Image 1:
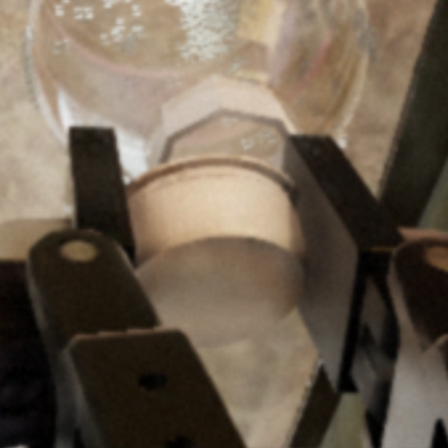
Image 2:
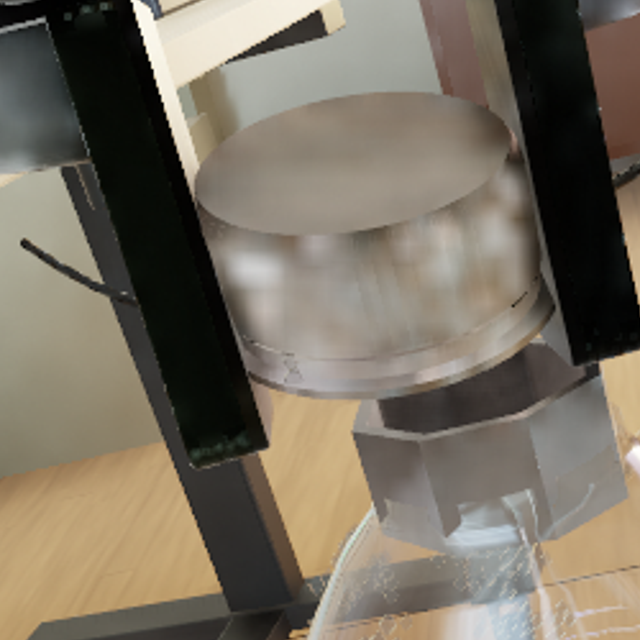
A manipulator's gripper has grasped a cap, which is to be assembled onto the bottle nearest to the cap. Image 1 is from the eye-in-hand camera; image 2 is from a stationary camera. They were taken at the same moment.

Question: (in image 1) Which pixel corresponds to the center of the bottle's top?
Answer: (229, 176)

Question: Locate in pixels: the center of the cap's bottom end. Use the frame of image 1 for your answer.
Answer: (199, 220)

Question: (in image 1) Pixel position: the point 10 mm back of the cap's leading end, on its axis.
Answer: (211, 274)

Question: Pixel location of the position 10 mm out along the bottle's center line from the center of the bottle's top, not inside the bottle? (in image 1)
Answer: (239, 211)

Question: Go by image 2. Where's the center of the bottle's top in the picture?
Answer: (476, 385)

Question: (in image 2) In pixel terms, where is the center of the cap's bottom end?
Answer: (388, 306)

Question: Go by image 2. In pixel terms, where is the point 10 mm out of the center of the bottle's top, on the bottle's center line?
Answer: (448, 282)

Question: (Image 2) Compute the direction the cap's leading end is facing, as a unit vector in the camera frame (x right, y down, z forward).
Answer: [0.11, 0.75, 0.65]

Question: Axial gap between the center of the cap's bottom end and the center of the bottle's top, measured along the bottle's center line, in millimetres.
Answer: 10 mm

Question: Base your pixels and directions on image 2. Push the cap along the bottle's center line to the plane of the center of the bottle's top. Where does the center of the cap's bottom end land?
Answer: (418, 409)

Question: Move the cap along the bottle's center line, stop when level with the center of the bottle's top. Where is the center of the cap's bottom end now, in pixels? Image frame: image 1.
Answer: (191, 185)

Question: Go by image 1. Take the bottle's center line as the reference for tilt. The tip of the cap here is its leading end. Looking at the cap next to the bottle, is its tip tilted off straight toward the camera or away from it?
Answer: Its tip is tilted off toward the camera.

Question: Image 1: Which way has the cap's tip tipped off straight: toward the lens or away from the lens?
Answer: Toward the lens, by 16°.
